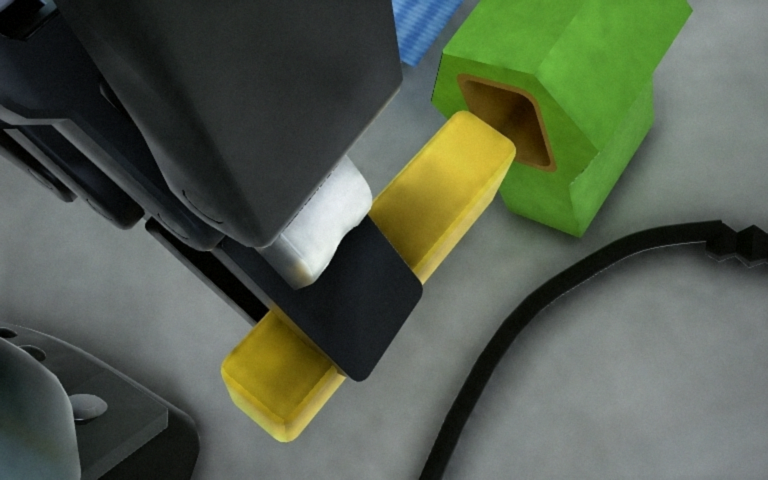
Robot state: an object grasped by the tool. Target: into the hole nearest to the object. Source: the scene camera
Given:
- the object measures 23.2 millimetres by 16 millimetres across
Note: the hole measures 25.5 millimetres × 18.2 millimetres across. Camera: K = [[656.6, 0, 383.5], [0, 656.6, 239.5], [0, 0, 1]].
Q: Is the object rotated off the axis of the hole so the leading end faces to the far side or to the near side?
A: far side

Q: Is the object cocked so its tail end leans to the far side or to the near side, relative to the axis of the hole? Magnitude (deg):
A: 10.6° to the near side

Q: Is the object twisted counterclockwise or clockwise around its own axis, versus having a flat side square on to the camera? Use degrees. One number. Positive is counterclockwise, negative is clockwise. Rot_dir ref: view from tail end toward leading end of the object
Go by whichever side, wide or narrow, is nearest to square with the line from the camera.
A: +10.8

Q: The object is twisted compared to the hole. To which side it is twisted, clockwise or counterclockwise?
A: Clockwise

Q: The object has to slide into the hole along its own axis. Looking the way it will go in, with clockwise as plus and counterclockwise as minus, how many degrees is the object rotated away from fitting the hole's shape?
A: +26.8°
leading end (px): [480, 151]
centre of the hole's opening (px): [507, 124]
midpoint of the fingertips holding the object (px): [346, 318]
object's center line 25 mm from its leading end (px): [414, 226]
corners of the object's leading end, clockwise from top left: [464, 102], [522, 142], [494, 195], [444, 160]
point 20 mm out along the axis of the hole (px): [460, 192]
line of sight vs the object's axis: 54.6°
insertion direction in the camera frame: [0.57, -0.79, 0.24]
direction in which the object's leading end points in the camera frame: [0.61, -0.68, 0.41]
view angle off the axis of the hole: 61.8°
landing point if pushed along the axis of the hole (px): [502, 121]
